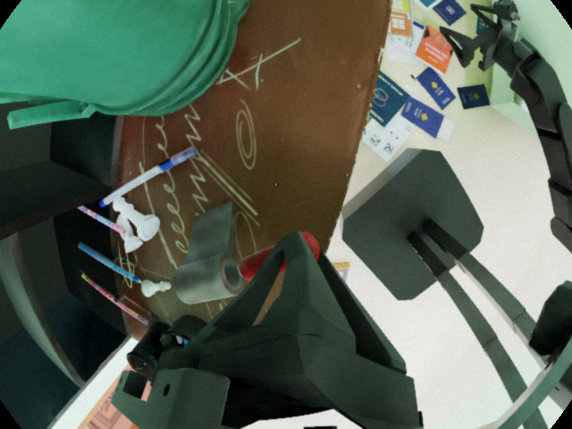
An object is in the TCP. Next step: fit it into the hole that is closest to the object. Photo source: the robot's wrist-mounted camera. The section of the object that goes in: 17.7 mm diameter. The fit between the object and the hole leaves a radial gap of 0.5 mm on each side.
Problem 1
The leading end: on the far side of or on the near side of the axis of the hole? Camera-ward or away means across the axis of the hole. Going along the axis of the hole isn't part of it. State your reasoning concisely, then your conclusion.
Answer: Leading end at [243, 271], hole at [232, 273]
Gap along the axis ≈ 4.8 mm
Pushed straight in, it lands at [237, 272]
Its miss has a component of 5.7 px to the far side
Scale that way ≈ 0.7 px/mm
Offset = 5.7 / 0.7 = 8.1 mm
So: far side

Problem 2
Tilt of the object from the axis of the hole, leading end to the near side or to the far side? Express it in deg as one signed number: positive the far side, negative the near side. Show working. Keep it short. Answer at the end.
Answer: If it were straight, the object would be seen about 61° from end-on
It's seen about 35° from end-on
Its back end leans 61 - 35 = 26° to the near side, so its leading end points to the far side
So: 26
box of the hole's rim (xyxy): [224, 260, 239, 286]
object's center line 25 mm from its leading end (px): [264, 263]
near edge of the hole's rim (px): [225, 275]
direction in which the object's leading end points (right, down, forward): [-0.68, 0.37, 0.64]
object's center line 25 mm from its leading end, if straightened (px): [274, 262]
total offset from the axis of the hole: 8.1 mm
